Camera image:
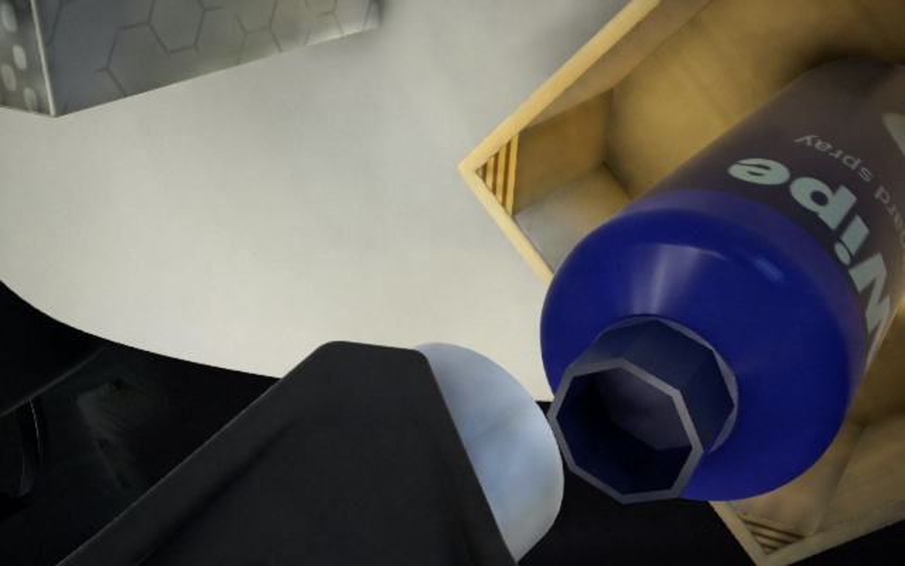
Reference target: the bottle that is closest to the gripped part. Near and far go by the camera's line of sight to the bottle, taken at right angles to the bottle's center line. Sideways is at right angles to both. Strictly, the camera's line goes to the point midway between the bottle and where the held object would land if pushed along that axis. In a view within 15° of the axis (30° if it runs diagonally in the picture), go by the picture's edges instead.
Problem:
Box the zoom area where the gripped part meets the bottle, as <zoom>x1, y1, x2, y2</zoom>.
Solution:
<zoom>320, 96, 790, 566</zoom>
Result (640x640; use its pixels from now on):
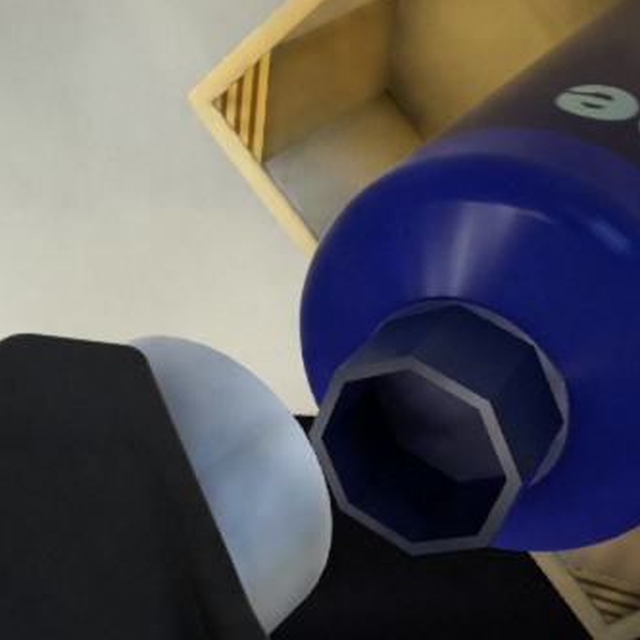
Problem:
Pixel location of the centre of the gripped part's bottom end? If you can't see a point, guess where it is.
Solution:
[196, 479]
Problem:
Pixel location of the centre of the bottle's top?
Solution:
[410, 458]
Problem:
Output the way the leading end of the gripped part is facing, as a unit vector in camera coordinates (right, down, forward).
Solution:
[0.57, -0.31, 0.76]
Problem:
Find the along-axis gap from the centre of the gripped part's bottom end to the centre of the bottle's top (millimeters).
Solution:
24.1 mm
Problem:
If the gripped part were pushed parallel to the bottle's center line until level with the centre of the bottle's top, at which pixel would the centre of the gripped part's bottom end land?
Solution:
[313, 370]
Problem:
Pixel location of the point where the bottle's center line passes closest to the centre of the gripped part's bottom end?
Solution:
[305, 582]
